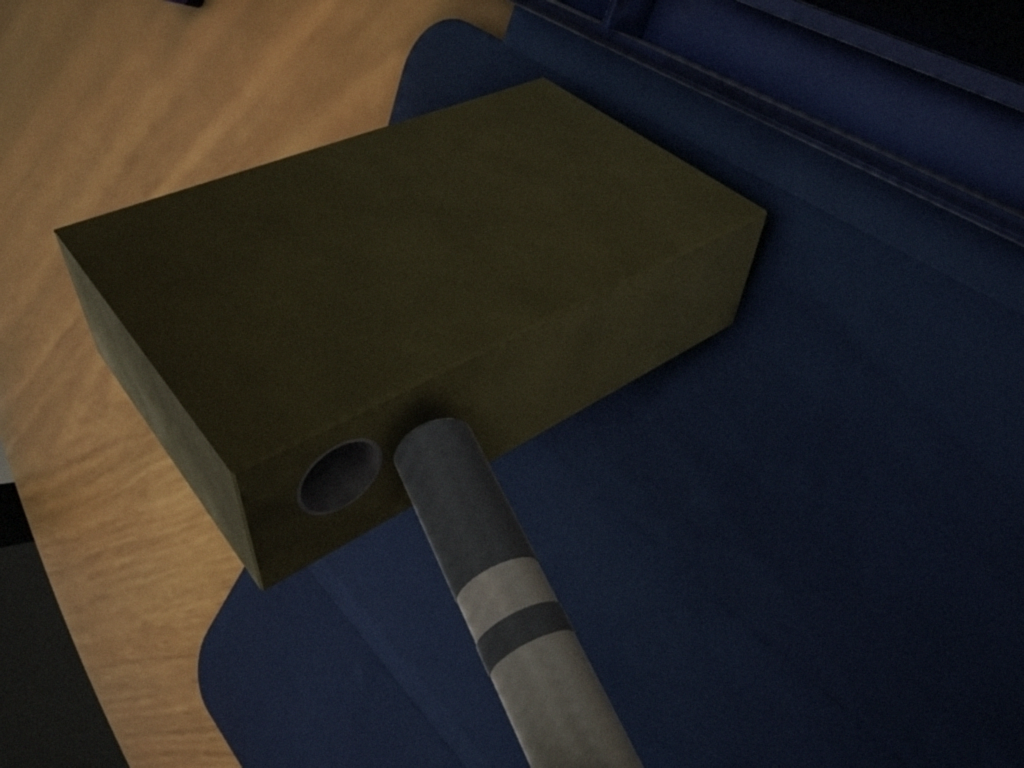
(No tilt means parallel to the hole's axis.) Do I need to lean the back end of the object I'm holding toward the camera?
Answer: Yes.
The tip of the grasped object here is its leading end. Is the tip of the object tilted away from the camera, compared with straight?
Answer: No
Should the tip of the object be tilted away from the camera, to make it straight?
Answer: Yes
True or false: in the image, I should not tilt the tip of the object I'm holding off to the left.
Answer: False
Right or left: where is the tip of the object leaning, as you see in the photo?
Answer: right
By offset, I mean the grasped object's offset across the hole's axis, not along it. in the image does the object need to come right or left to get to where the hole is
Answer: left
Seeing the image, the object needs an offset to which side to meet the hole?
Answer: The left
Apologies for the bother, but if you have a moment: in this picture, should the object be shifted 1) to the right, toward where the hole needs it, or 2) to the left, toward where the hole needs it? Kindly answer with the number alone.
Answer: 2
